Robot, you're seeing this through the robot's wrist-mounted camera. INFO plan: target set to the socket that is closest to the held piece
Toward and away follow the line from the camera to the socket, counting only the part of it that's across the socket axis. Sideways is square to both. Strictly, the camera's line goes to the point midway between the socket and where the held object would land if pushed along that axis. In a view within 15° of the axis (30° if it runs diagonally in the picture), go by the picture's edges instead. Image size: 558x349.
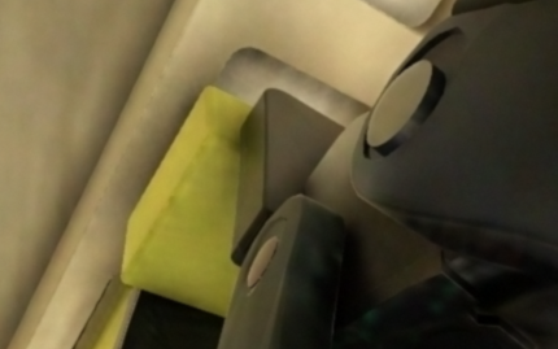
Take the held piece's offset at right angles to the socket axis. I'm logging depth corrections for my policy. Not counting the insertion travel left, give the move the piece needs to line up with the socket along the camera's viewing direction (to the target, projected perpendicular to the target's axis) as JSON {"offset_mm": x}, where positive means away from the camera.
{"offset_mm": 4}
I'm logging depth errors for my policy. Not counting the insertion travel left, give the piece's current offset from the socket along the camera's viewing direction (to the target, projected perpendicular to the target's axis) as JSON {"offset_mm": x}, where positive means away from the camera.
{"offset_mm": -4}
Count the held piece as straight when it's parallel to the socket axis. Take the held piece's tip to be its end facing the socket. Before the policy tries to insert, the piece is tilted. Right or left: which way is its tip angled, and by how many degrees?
Right, 10 degrees
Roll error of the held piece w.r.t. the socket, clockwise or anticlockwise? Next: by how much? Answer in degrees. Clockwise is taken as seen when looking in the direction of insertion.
0 deg
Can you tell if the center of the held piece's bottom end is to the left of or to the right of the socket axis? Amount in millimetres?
left, 7 mm
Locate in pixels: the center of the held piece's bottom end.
[242, 189]
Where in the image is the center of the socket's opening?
[273, 161]
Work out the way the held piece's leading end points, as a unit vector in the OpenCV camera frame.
[-0.09, -0.60, 0.80]
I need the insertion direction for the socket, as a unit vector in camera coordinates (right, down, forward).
[-0.25, -0.55, 0.80]
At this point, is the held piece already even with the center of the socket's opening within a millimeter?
no
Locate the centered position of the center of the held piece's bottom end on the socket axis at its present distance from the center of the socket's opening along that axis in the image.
[287, 185]
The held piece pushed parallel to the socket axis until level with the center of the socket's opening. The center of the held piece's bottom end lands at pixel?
[230, 165]
